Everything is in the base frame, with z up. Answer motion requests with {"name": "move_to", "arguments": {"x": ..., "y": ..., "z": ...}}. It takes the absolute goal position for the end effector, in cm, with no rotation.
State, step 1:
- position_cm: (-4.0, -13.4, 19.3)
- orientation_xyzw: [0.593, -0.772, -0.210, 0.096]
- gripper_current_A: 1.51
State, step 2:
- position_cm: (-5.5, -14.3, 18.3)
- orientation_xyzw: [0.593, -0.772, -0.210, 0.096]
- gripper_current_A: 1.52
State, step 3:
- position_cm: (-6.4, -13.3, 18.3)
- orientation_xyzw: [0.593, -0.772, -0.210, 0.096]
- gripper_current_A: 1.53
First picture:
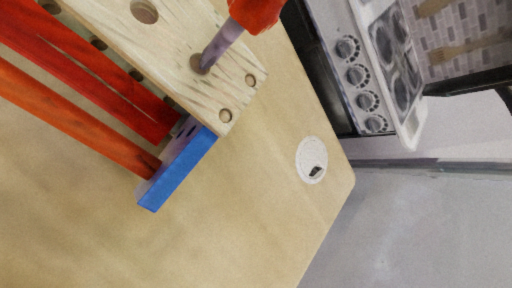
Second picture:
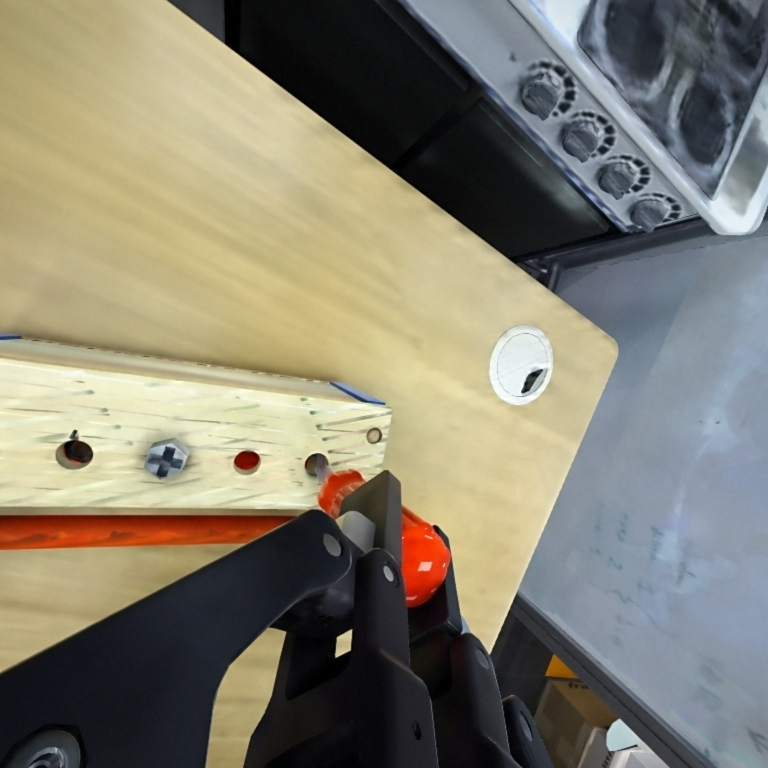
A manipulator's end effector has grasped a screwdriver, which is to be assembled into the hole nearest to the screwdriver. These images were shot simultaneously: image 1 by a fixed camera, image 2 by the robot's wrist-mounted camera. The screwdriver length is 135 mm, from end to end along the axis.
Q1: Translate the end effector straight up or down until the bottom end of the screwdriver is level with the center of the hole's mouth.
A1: {"name": "move_to", "arguments": {"x": -6.4, "y": -13.3, "z": 18.2}}
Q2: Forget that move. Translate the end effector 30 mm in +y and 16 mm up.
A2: {"name": "move_to", "arguments": {"x": -6.4, "y": -10.3, "z": 19.9}}
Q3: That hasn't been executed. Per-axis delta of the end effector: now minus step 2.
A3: (-0.9, 1.0, 0.0)
